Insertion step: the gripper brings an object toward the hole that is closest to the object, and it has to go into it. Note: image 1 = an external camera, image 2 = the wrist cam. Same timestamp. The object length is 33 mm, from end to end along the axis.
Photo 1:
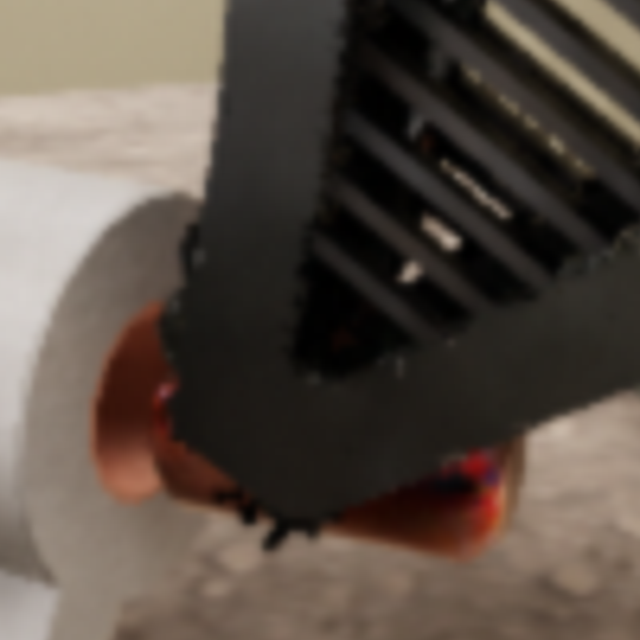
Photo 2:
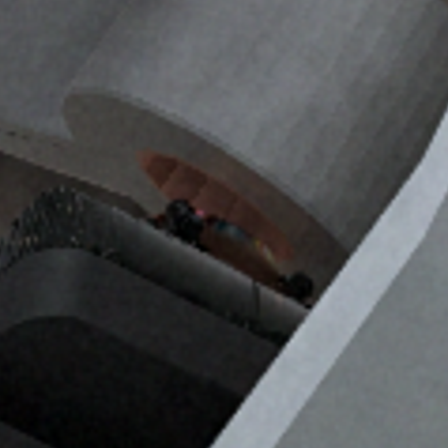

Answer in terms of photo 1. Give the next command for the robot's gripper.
Swing the object's back end 3° toward the bottom of the picture and 8° nearer to the camera, pivoting on its leading end. Shift the object 1 mm toward the top of the picture and 4 mm nearer to the camera. Then push it straight in.
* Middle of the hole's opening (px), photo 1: (151, 403)
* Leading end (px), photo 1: (174, 421)
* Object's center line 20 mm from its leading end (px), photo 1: (374, 460)
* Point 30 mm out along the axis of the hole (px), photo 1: (444, 477)
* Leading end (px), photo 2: (223, 231)
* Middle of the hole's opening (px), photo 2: (214, 206)
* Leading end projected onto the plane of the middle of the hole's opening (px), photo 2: (227, 224)
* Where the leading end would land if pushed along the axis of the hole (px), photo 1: (167, 419)
